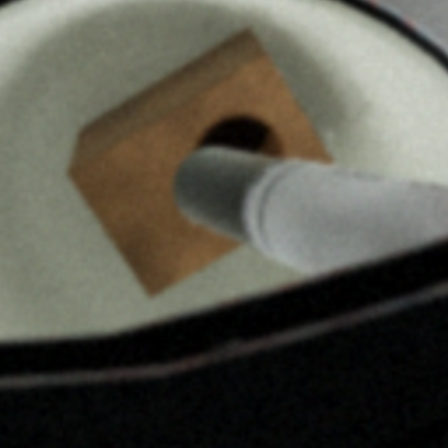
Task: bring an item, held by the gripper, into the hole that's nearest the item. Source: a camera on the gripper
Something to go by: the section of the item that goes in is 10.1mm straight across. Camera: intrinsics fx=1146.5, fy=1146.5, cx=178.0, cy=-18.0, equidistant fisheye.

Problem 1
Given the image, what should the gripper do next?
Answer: Swing the item's back end 15° to the left and 9° toward the bottom of the picture, pivoting on its leading end. Shift the item 6.1 mm to the right and 3.8 mm toward the bottom of the picture. Then push it straight in.
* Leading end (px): (209, 186)
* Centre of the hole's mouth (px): (240, 159)
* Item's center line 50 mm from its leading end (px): (388, 239)
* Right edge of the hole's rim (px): (284, 159)
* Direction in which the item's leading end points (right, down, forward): [-0.29, 0.07, 0.96]
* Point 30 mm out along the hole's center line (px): (257, 216)

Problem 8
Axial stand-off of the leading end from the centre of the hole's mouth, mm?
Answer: Unclear from nearly end-on: probably 17 to 36 mm. A side view would settle it.
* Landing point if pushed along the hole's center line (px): (200, 135)
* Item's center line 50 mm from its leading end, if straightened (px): (237, 339)
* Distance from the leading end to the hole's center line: 7.2 mm
